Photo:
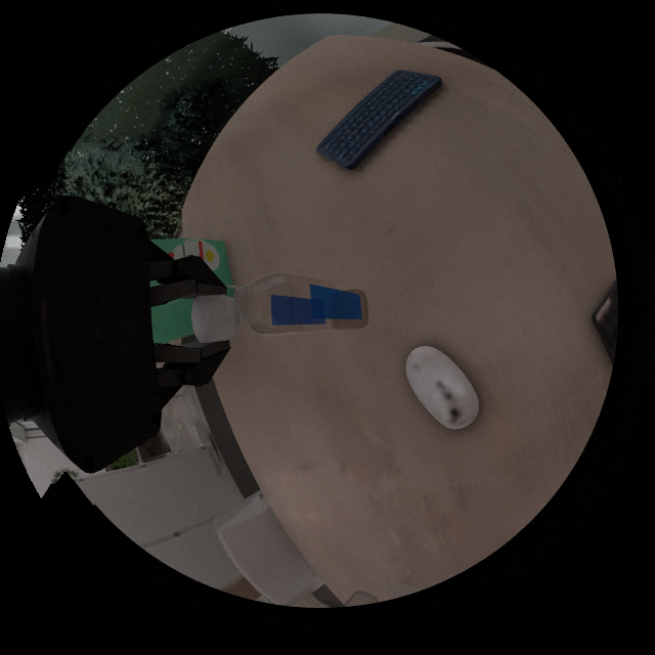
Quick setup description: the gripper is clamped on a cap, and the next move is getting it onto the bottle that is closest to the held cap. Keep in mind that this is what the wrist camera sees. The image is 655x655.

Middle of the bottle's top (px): [225, 301]
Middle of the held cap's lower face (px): [229, 316]
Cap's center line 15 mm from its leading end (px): [211, 318]
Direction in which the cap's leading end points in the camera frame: [0.60, -0.10, 0.79]
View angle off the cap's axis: 61.3°
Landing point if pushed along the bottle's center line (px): [238, 316]
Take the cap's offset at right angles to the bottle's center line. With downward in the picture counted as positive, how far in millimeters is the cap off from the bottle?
+11.2 mm
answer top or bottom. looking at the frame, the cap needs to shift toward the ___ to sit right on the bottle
top
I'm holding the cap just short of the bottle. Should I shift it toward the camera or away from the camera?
I should shift it away from the camera.
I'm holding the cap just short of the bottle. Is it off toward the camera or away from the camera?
It's off toward the camera.
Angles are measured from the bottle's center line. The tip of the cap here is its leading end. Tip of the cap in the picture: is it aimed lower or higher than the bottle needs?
higher
